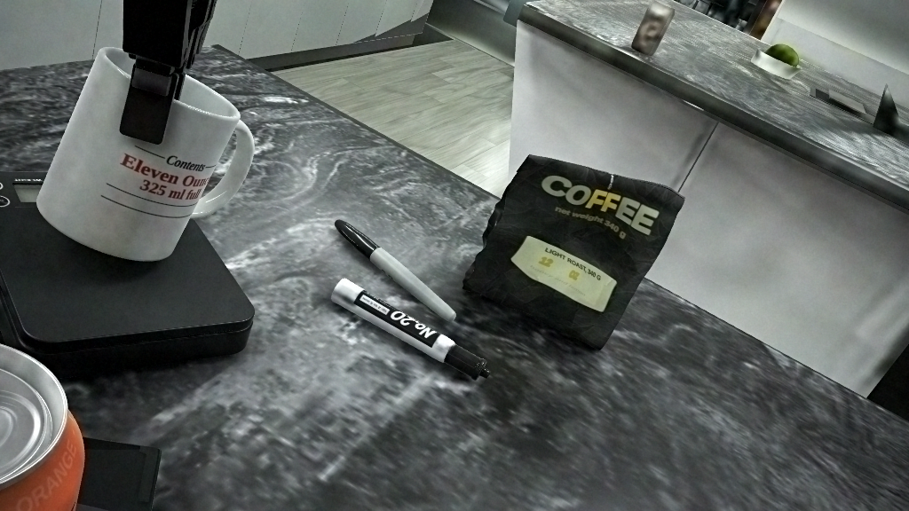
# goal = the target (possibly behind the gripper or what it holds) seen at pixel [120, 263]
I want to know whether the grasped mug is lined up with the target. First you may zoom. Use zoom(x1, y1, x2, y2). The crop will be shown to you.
zoom(0, 0, 430, 430)
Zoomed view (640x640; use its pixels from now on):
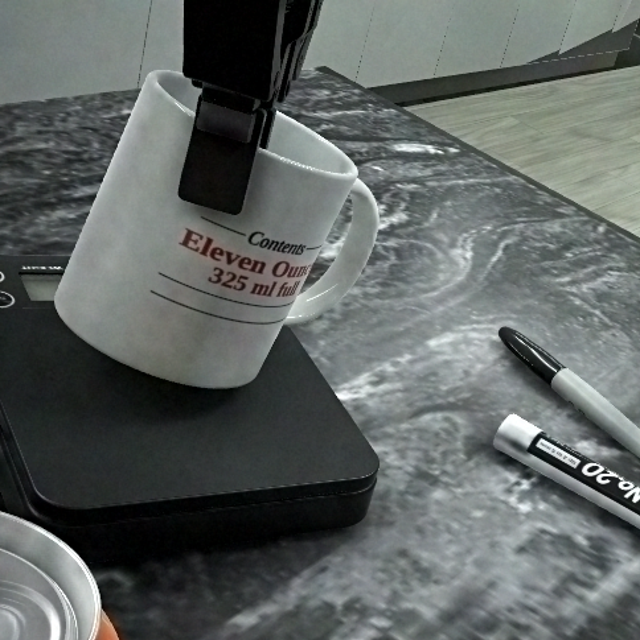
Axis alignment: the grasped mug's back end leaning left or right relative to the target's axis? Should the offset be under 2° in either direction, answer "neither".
right
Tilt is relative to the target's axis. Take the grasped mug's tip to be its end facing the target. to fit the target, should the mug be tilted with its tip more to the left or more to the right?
right
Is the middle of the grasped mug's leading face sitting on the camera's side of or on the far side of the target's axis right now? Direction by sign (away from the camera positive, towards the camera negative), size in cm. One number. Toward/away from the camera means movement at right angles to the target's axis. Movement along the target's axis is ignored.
1.46
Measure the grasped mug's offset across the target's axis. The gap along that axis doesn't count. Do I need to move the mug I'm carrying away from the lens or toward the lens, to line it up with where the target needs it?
I need to move it toward the lens.
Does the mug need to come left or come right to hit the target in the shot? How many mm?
Right, 11.0 mm
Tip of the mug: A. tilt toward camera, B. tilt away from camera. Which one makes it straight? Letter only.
B
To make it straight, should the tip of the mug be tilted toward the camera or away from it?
The tip should be tilted 10° away from the camera.
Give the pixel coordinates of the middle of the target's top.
(179, 391)
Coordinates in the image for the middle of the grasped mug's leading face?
(159, 336)
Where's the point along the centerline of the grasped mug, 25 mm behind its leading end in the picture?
(184, 282)
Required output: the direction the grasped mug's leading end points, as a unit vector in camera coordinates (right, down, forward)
[-0.49, 0.84, 0.22]
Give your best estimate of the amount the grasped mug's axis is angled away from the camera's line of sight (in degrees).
68
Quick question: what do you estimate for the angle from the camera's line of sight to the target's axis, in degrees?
56
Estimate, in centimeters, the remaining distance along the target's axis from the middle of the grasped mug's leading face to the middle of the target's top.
1.46 cm
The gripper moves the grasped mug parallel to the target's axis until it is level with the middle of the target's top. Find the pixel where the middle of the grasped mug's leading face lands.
(153, 367)
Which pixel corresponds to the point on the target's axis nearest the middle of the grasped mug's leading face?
(185, 361)
